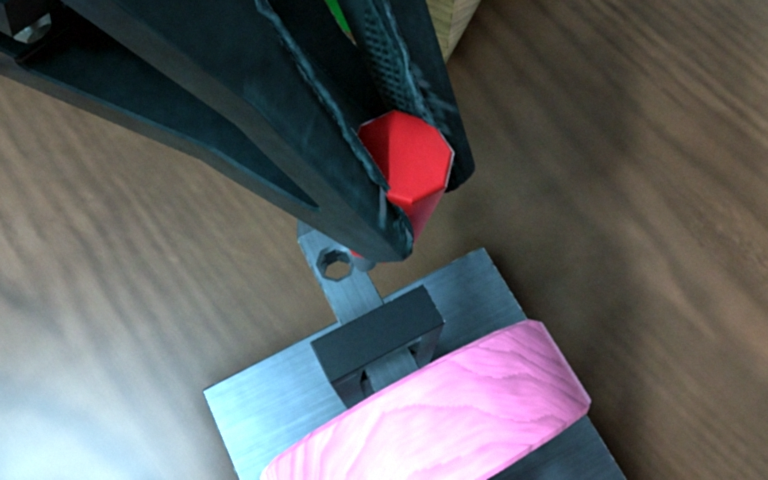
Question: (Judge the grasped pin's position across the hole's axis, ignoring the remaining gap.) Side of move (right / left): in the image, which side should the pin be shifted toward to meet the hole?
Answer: Left
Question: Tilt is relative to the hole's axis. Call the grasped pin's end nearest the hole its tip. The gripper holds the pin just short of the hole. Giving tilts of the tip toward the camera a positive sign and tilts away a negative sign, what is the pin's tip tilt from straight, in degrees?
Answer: -2°
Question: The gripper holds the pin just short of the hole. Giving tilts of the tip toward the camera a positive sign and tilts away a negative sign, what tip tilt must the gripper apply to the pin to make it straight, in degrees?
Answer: +2°
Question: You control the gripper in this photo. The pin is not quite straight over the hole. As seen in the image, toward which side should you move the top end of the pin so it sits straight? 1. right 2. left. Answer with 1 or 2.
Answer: 2
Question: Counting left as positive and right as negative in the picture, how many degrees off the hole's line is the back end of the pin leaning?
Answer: -8°
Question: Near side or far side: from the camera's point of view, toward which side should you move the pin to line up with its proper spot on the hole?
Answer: Far side
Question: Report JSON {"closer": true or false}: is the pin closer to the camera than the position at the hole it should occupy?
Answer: {"closer": true}
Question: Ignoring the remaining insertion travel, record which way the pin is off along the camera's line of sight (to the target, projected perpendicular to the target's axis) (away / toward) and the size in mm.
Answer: Toward, 3.1 mm
